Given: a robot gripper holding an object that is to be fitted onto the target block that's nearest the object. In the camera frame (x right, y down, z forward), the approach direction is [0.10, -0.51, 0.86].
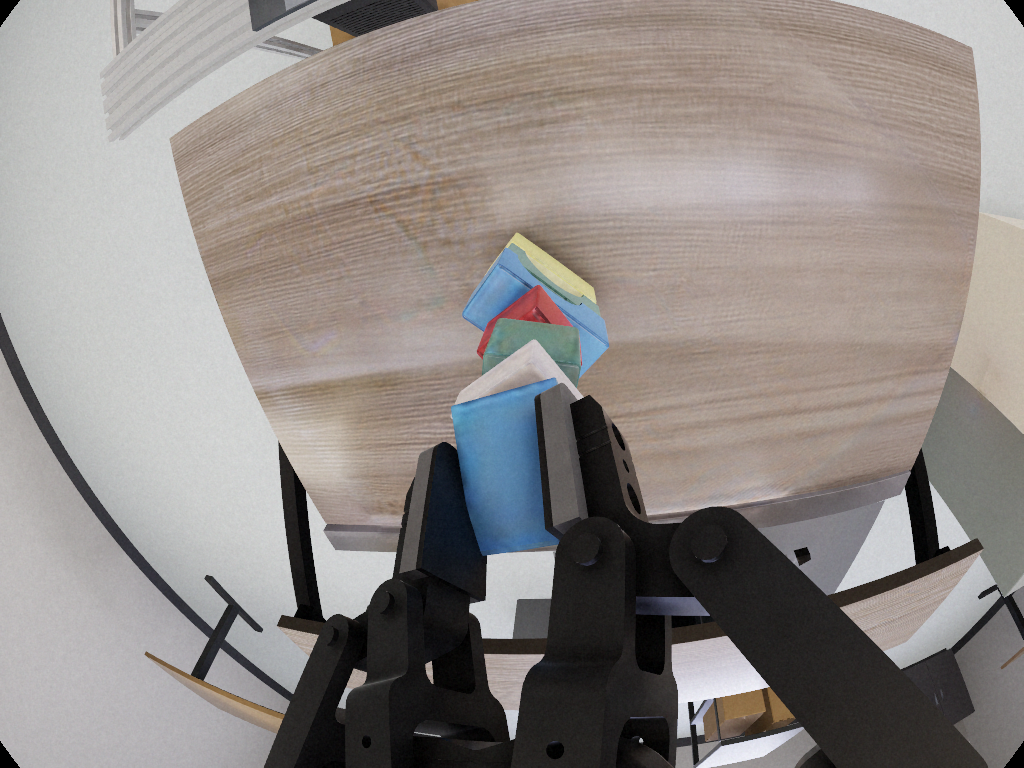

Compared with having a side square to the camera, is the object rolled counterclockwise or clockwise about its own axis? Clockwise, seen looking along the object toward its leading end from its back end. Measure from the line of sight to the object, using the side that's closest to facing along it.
counterclockwise

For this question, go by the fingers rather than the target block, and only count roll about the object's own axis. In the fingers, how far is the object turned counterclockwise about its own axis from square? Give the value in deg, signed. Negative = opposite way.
-13

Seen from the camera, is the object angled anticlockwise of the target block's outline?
No

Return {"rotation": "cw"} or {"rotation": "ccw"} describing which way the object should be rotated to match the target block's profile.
{"rotation": "ccw"}

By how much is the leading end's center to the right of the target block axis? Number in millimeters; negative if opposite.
0.2

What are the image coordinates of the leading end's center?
[521, 433]

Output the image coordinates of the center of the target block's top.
[521, 426]

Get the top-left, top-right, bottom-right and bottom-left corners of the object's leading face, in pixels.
[451, 404], [556, 375], [587, 458], [491, 480]

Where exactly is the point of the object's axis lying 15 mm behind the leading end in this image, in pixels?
[515, 469]

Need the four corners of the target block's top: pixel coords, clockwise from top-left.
[447, 418], [531, 360], [596, 434], [512, 480]

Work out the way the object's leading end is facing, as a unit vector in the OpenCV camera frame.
[0.10, -0.51, 0.86]

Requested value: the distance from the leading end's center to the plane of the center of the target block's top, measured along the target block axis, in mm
3.2

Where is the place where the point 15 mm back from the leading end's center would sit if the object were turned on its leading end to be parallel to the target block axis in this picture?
[515, 469]

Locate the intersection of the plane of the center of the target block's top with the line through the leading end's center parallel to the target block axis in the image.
[522, 426]
